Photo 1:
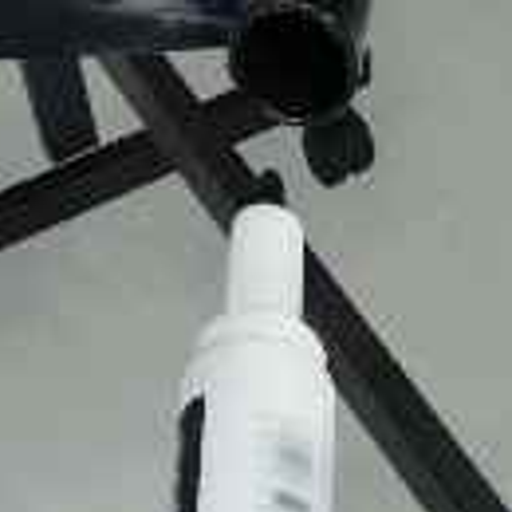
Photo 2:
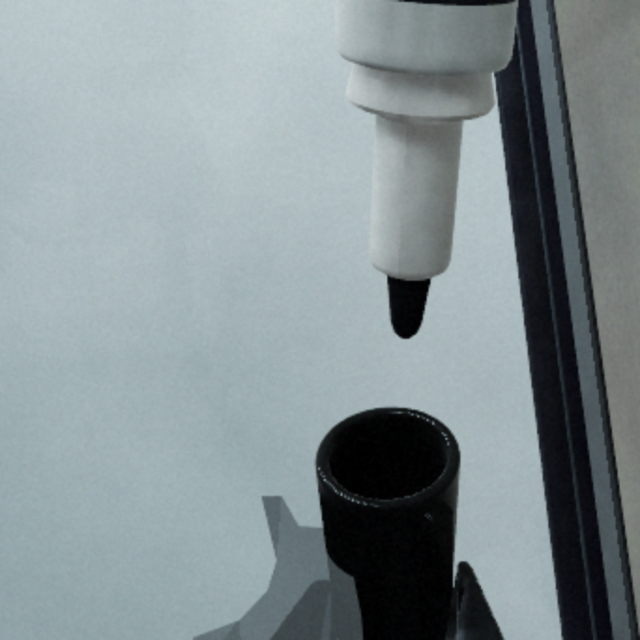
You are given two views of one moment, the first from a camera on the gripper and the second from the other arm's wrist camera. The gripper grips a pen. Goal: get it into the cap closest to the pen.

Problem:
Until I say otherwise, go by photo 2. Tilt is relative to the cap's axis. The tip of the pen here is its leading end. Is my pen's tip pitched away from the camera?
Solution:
No.
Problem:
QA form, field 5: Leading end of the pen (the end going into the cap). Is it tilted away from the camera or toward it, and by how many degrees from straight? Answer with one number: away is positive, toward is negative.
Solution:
-9°
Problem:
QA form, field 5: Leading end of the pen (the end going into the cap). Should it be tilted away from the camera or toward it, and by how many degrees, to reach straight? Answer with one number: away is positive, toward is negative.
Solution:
9°
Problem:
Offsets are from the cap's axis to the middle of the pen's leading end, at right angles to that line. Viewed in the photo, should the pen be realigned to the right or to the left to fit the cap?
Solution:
Left
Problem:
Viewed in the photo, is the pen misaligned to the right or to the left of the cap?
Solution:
Right
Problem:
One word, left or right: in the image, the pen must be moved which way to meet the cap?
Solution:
left
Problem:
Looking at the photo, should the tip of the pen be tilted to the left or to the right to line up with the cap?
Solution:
To the right.
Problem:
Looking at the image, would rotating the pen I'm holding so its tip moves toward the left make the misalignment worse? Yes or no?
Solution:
Yes
